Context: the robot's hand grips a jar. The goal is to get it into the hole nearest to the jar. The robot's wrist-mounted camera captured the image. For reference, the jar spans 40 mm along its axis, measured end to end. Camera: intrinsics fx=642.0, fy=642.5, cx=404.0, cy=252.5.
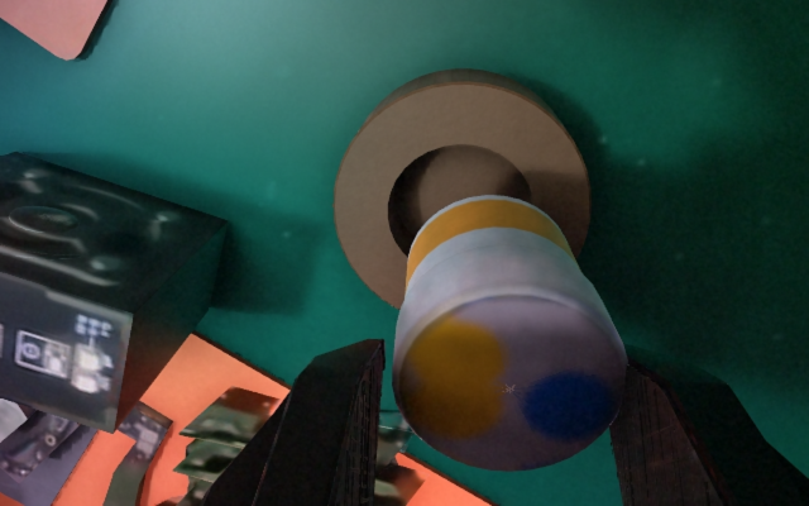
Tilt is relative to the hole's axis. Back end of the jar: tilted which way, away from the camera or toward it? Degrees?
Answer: Away from the camera, 2.0°

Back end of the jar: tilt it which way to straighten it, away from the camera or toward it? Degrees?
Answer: Toward the camera, 2.0°

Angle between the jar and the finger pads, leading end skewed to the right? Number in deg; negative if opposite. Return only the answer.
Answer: 0.5

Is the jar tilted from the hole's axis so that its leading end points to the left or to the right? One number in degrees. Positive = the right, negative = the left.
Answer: -0.9

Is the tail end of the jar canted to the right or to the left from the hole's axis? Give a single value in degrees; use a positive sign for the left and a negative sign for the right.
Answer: -0.9

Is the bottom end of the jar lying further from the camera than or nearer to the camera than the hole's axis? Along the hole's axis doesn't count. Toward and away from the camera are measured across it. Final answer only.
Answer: further

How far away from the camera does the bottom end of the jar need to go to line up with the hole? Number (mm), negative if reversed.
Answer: -3

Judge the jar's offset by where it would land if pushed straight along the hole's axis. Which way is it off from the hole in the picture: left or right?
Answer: Right

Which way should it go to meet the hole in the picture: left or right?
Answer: Left
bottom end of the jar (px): [487, 265]
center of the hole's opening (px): [460, 213]
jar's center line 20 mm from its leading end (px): [494, 318]
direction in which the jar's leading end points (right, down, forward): [0.06, -0.43, 0.90]
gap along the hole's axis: 22 mm
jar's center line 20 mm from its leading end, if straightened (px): [492, 315]
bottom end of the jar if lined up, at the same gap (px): [459, 251]
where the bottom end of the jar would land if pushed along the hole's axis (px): [484, 226]
